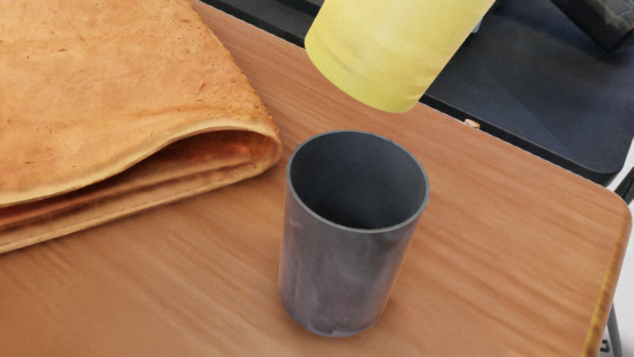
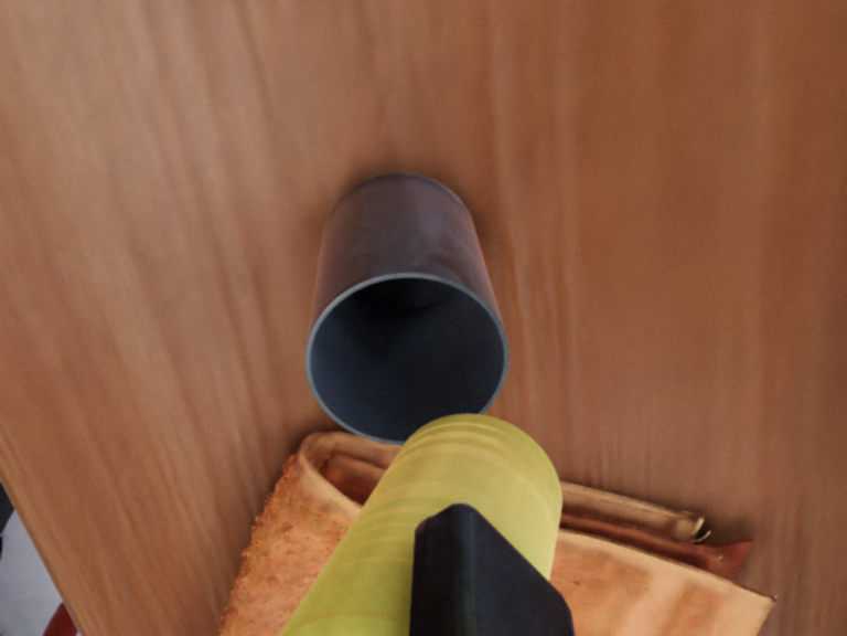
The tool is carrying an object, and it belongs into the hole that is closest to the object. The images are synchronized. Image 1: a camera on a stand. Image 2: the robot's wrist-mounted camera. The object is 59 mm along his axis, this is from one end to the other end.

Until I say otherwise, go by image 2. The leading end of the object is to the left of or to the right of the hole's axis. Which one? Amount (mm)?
9.9 mm right

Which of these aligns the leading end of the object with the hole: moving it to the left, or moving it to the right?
left

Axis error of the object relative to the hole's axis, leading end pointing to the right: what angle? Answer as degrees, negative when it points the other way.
15.7

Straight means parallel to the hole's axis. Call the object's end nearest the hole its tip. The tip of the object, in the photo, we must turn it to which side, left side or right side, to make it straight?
left

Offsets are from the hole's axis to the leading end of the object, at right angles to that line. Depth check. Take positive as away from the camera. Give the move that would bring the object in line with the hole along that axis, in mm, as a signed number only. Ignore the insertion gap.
-1.1

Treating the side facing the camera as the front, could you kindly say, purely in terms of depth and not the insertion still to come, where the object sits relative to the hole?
Behind it

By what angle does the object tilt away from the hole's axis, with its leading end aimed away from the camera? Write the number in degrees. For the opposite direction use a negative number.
15.9

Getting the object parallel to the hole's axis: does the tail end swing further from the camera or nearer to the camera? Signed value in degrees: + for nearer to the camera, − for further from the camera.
-15.9

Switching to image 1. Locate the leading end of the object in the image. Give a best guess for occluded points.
[360, 70]

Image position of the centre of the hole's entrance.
[358, 175]

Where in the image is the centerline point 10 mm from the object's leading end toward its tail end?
[384, 34]

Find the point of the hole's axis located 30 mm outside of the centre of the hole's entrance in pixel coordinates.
[377, 93]

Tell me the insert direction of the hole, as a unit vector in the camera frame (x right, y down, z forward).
[-0.10, 0.70, 0.70]

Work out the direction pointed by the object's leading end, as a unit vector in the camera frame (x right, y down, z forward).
[-0.47, 0.67, 0.58]

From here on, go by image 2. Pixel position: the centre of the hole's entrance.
[407, 364]

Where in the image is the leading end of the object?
[474, 493]

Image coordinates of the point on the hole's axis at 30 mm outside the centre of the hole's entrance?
[414, 454]

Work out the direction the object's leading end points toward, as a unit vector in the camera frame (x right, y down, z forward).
[0.24, -0.26, 0.93]

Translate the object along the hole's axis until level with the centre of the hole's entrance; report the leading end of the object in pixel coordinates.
[453, 363]

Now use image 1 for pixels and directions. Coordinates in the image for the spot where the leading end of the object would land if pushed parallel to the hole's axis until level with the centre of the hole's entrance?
[337, 191]

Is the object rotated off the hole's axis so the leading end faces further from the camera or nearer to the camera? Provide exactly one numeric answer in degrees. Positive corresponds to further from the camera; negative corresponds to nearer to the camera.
-8.2

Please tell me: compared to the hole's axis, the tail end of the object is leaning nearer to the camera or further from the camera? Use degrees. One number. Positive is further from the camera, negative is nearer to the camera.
8.2
